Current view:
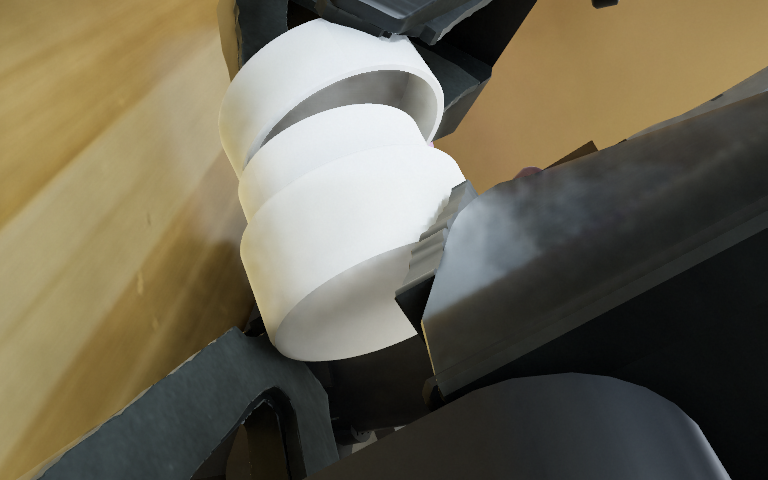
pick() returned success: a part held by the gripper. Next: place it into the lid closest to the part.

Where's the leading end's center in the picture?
(331, 169)
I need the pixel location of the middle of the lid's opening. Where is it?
(347, 148)
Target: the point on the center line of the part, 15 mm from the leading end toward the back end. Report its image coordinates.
(367, 252)
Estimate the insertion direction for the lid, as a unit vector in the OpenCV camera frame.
[-0.45, -0.78, 0.44]
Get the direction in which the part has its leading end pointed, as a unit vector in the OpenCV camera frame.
[-0.37, -0.82, 0.43]
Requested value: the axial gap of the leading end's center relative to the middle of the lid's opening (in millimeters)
1.8
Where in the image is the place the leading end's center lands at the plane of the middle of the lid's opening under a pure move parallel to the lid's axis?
(326, 160)
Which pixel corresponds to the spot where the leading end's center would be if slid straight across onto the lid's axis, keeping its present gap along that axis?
(352, 156)
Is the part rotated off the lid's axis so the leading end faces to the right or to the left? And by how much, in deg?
5° right
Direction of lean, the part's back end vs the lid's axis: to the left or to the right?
left
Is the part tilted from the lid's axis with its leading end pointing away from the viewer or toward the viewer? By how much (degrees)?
0°
